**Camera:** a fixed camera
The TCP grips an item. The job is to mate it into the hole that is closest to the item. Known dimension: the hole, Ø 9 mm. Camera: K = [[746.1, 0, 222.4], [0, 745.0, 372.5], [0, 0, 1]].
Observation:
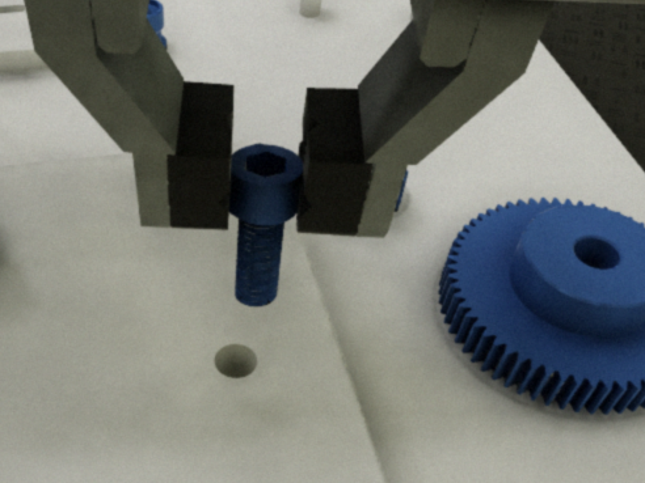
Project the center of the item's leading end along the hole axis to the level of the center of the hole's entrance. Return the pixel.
(251, 360)
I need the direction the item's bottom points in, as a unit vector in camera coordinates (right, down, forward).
[-0.03, 0.68, 0.73]
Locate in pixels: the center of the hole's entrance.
(235, 360)
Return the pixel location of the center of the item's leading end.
(255, 293)
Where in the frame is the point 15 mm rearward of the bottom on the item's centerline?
(260, 228)
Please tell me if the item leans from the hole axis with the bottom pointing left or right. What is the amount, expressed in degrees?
left, 1 deg
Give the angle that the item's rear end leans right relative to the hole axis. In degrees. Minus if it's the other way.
1
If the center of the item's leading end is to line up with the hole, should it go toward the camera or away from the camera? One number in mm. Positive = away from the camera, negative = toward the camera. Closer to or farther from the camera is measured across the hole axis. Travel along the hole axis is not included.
-0.3
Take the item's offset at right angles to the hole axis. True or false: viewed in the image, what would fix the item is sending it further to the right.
False
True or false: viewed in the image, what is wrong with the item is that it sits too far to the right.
True
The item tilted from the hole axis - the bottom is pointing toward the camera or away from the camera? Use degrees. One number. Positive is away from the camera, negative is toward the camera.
-6
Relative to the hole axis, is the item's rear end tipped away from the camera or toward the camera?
away
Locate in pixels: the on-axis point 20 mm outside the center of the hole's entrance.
(238, 296)
